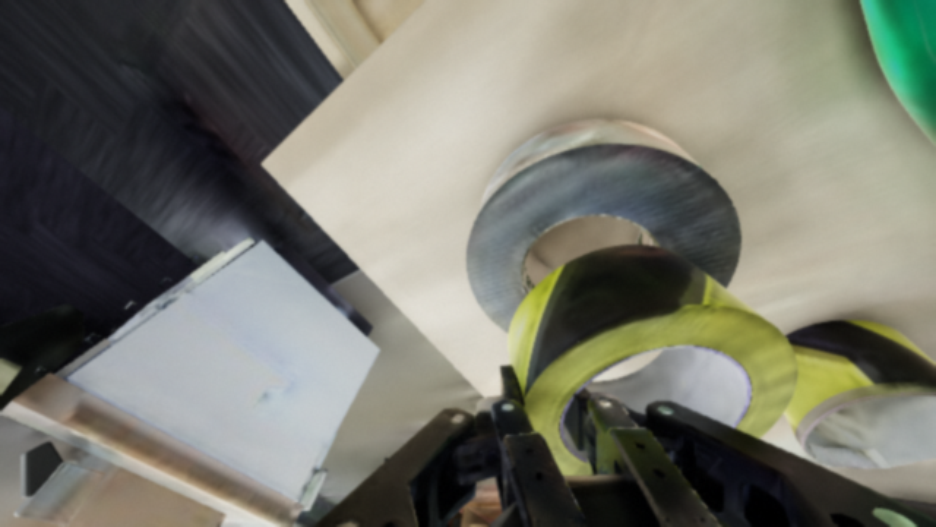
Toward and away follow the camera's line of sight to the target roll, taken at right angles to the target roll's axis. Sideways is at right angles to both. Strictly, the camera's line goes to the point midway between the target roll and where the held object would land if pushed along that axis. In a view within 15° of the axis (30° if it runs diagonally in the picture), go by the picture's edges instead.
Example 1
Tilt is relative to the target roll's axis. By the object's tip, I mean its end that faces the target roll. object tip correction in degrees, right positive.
13
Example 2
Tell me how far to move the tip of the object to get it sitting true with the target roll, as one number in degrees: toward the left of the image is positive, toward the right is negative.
-13°
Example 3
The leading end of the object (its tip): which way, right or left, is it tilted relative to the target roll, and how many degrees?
Left, 13°
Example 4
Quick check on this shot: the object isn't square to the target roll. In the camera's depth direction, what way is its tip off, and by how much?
Away from the camera, 4°
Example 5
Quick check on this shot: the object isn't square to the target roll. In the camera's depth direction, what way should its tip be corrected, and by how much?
Toward the camera, 4°
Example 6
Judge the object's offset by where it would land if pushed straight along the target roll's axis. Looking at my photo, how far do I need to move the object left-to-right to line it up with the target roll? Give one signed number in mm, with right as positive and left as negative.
-4.9 mm
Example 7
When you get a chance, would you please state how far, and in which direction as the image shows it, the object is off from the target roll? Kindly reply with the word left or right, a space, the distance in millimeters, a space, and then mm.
right 4.9 mm
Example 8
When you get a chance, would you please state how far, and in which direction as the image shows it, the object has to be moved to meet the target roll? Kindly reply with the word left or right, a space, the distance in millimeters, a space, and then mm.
left 4.9 mm
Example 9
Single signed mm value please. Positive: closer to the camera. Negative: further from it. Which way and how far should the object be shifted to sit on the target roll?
32.3
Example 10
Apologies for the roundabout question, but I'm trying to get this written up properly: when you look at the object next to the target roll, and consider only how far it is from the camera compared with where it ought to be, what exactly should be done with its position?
Move it closer to the camera
